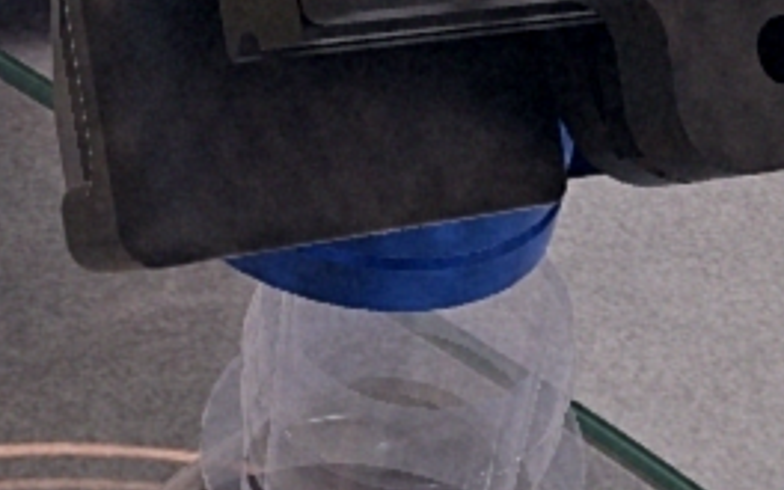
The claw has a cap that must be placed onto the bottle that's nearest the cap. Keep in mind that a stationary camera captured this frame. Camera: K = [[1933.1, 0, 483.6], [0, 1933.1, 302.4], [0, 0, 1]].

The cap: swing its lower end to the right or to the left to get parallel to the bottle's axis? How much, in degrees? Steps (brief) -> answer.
Lower end at (358, 183)
10 mm back along its center line: (380, 73)
If it were straight, that would be at (371, 82)
The difference has a component of 7.7 px to the right
At about 13.64 px/mm, that's 7.7 / 13.64 = 0.6 mm
Its rear end leans asin(0.6 / 10) = 3° that way, so its lower end points to the left
Answer: right, 3°
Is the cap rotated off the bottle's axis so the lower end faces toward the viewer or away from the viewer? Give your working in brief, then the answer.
If it were straight, the cap would be seen about 48° from end-on
It's seen about 55° from end-on
Its rear end leans 55 - 48 = 7° away from the viewer, so its lower end points toward the viewer
Answer: toward
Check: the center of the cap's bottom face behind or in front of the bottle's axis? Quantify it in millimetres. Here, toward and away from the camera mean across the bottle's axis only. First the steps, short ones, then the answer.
Lower end at (358, 183), bottle at (418, 304)
Gap along the axis ≈ 8.8 mm
Pushed straight on, it lands at (347, 263)
Its miss has a component of 30.0 px away from the viewer
Scale that way ≈ 8.91 px/mm
Offset = 30.0 / 8.91 = 3.4 mm
Answer: behind, 3.4 mm
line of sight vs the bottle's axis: 44°
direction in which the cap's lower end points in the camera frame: [-0.20, 0.77, 0.60]
